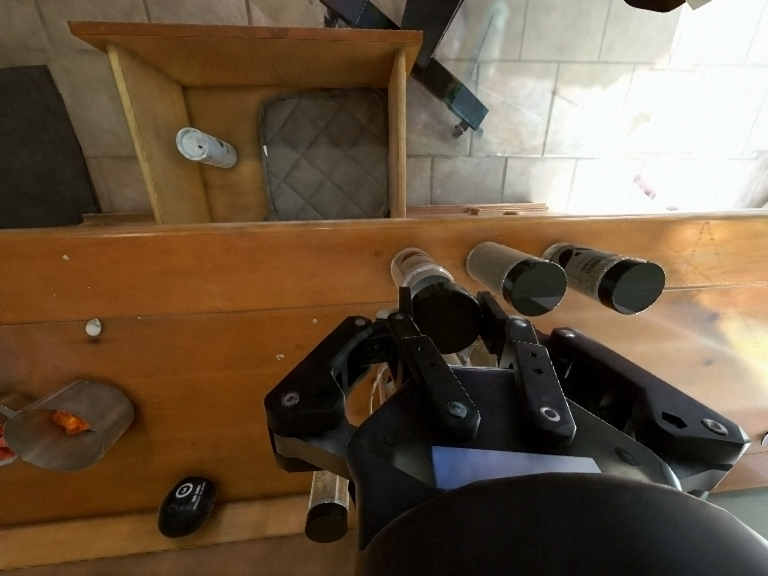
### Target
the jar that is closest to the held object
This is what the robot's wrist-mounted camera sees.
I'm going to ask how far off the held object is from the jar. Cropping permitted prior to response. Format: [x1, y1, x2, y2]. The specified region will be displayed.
[380, 240, 510, 370]
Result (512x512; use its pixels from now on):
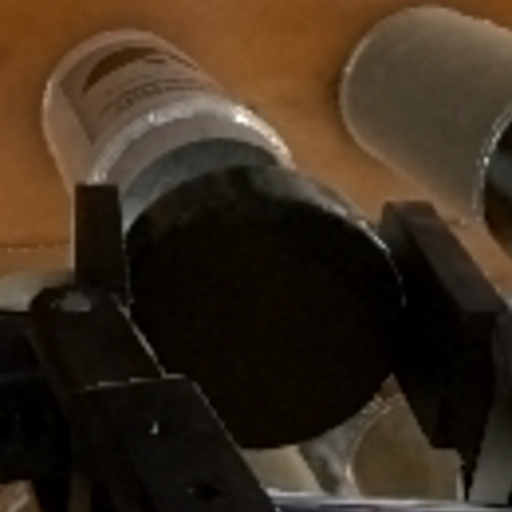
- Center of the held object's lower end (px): (244, 291)
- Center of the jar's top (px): (210, 234)
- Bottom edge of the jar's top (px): (203, 331)
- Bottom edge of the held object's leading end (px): (233, 406)
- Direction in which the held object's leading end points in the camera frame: [0.05, -0.40, 0.91]
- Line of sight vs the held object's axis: 31°
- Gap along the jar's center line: 27.5 mm
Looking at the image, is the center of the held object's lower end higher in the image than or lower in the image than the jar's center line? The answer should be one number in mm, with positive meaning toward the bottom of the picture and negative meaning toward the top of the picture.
-1.6
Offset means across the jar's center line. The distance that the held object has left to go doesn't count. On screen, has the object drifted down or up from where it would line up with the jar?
Up
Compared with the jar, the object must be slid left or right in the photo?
Right
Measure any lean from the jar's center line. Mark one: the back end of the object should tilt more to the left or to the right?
right
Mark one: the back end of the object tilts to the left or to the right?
left
